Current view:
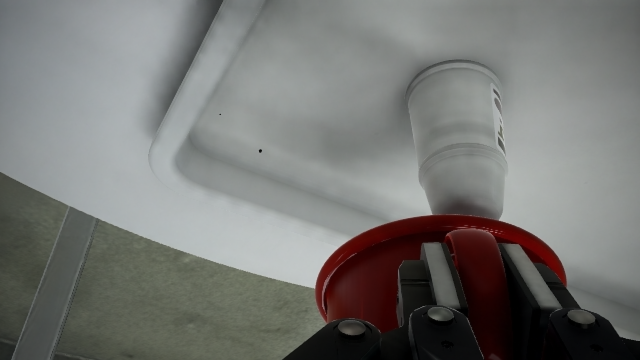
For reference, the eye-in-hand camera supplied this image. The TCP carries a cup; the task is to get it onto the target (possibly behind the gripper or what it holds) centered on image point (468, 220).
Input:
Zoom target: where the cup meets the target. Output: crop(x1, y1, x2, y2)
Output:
crop(300, 30, 630, 360)
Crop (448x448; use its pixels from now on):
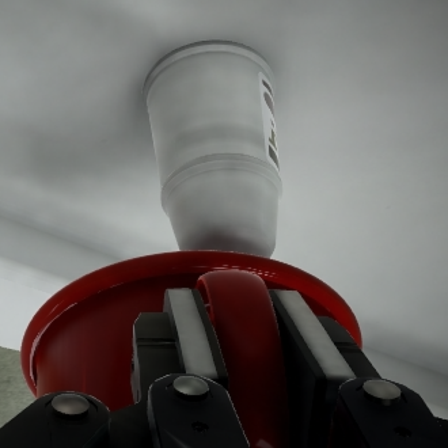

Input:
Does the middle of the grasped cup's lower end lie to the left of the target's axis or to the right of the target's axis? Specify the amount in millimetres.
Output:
Left, 14.7 mm

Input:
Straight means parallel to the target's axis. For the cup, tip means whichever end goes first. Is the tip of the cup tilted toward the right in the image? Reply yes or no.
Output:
no

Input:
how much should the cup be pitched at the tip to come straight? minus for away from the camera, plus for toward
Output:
+7.1°

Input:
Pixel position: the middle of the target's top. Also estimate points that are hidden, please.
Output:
[228, 259]

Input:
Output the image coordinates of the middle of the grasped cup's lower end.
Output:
[185, 353]

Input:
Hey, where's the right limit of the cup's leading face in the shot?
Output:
[356, 338]

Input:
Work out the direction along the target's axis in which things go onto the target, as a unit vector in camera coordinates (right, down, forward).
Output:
[0.05, -0.79, 0.60]

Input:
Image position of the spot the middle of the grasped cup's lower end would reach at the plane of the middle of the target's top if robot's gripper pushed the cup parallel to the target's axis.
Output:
[178, 261]
